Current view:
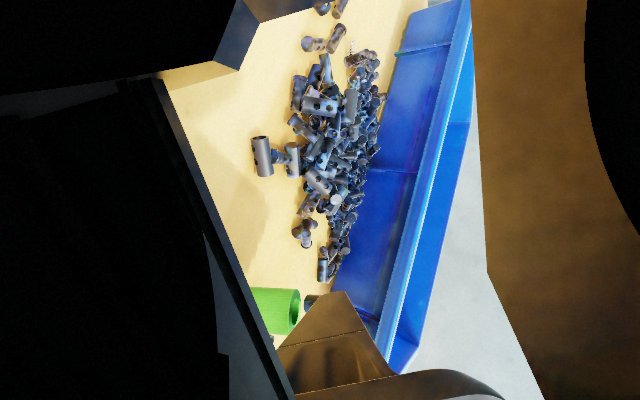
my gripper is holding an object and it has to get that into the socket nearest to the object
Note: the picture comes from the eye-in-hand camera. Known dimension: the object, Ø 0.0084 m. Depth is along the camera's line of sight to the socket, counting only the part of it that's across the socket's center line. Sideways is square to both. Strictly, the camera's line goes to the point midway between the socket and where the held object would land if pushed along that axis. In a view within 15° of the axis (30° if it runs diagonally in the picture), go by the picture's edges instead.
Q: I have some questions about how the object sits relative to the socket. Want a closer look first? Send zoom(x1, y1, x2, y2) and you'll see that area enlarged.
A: zoom(260, 250, 360, 350)
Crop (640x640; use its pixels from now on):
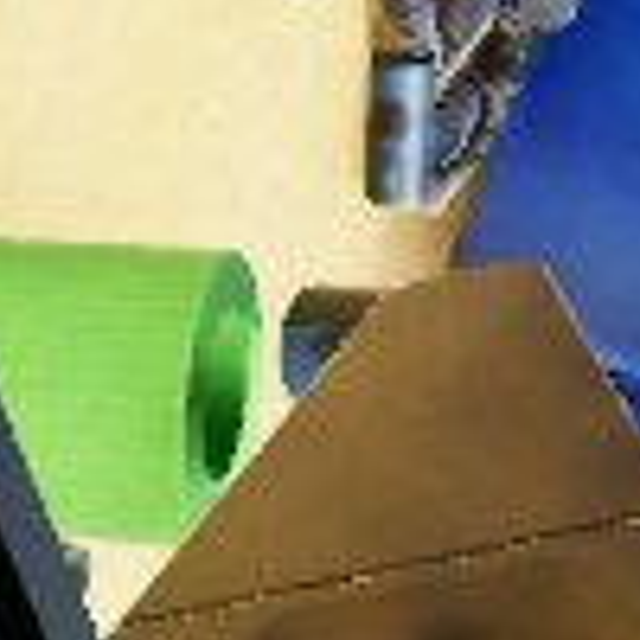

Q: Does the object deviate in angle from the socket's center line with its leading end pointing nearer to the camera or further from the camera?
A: Further

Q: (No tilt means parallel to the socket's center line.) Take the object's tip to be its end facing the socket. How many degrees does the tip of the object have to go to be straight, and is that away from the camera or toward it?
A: 14.5°, toward the camera

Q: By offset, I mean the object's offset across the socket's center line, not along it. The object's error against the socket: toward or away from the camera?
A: Away

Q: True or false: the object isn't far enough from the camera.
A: False

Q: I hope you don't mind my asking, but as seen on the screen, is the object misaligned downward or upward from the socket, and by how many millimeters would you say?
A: Upward, 3.6 mm

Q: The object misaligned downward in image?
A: No

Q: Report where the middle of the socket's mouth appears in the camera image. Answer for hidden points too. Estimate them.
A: (226, 395)

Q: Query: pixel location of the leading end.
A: (304, 345)

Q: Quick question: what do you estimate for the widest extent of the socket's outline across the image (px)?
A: 174

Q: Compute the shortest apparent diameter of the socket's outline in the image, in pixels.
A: 43

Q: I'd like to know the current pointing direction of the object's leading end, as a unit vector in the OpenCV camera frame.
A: [-0.90, 0.10, 0.42]

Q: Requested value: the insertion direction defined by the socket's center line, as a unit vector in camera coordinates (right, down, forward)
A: [-0.98, 0.02, 0.20]

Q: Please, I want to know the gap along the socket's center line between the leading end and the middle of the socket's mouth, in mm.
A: 4.2

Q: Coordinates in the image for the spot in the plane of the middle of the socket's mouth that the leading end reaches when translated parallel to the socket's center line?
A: (247, 342)
